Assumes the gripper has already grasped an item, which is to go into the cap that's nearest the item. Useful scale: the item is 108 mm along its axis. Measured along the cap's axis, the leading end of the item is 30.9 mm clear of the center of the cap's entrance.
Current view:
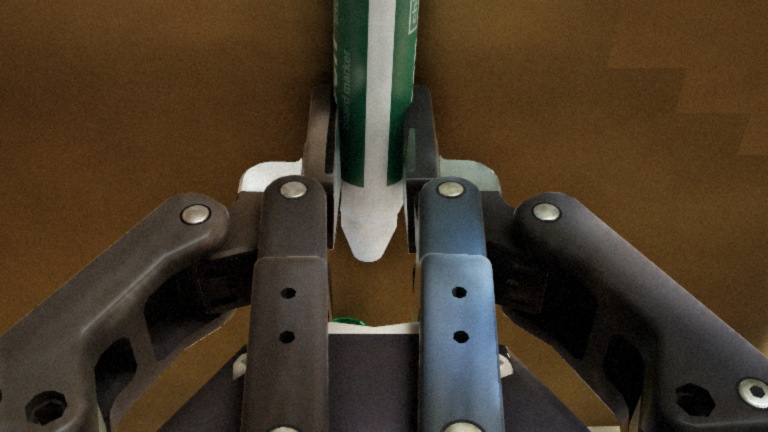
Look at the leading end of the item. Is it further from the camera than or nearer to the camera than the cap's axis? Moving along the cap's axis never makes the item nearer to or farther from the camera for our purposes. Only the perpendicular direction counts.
further
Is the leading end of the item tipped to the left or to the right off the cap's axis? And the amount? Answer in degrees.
1° left
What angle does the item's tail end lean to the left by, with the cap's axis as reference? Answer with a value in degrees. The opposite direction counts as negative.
-1
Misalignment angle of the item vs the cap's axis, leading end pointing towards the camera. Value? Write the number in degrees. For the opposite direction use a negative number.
-1
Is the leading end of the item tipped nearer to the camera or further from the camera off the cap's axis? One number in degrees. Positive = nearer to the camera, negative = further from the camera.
-1
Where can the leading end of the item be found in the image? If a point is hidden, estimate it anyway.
(367, 251)
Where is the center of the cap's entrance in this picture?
(344, 337)
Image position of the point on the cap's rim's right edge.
(369, 337)
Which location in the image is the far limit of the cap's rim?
(344, 318)
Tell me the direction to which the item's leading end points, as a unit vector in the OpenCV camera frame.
[-0.04, 0.77, 0.64]
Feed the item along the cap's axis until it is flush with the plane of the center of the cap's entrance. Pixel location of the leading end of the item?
(366, 331)
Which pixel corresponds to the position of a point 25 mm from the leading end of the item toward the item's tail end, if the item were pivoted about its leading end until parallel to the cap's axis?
(369, 175)
